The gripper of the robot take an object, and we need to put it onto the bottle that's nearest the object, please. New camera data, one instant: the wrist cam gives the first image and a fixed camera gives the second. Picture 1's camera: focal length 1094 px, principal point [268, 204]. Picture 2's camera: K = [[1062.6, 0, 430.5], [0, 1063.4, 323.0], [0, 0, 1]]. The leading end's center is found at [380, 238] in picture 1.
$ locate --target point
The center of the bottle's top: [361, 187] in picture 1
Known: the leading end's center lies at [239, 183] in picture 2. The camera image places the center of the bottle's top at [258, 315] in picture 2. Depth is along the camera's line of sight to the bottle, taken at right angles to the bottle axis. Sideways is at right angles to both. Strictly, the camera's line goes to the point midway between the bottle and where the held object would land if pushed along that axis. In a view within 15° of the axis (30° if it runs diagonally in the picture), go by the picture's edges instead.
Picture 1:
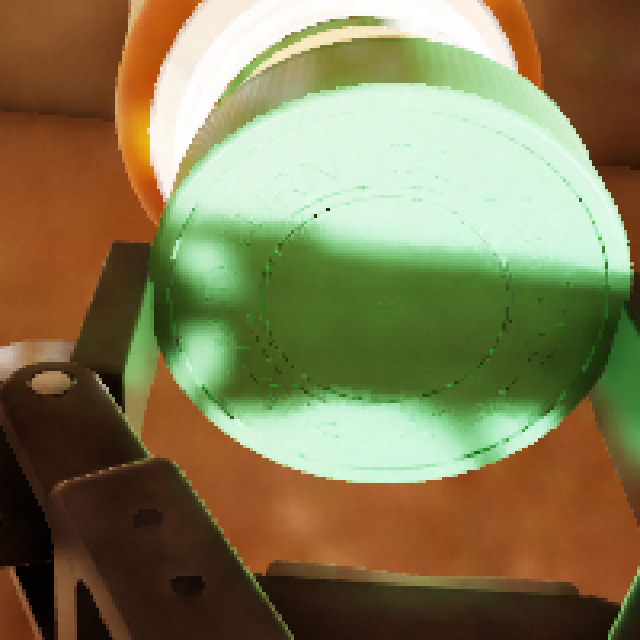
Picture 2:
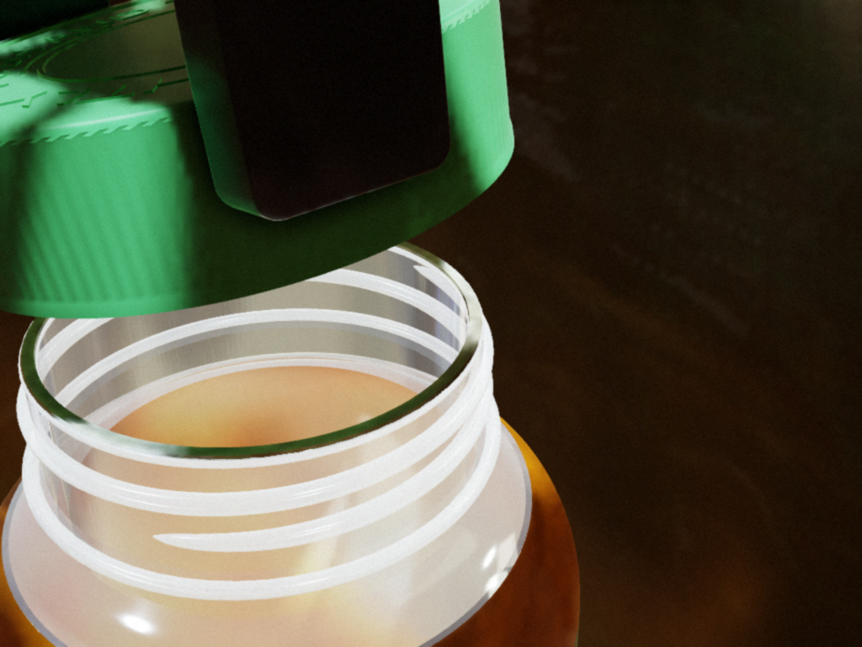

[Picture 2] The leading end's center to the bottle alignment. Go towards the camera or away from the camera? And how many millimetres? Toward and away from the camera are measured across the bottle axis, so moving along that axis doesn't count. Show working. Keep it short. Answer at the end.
Picture 2: leading end at [239, 183], bottle at [258, 315]
Picture 1: leading end at [380, 238], bottle at [361, 187]
Let g be the gap along the axis, d the offset away from picture 2's camera, and s the offset to the right in picture 2
s ≈ -0.5 mm
In picture 2 it looks 16.6 mm out along the axis: 0.88 g + 0.47 d = 16.6
In picture 1 it looks 8.7 mm out along the axis: 0.42 g - 0.71 d - 0.56 s = 8.7
Solving: g = 19.1 mm, d = -0.5 mm
=> 0.5 mm away

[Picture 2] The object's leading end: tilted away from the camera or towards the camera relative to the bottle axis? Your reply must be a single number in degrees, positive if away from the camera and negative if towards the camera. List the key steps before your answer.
If it were straight, the object would be seen about 69° from end-on
It's seen about 72° from end-on
Its tail end leans 72 - 69 = 3° away from the camera, so its leading end points towards the camera
=> -3
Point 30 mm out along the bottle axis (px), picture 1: [391, 265]
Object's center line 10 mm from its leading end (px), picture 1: [383, 272]
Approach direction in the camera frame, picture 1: [-0.07, -0.41, 0.91]
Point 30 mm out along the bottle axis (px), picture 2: [233, 95]
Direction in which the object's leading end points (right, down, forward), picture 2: [0.18, 0.87, 0.46]
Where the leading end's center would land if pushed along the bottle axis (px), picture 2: [254, 318]
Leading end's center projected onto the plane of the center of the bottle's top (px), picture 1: [363, 191]

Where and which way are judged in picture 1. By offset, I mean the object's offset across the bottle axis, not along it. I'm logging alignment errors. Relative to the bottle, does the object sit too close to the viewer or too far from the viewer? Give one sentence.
It sits too far from the viewer.
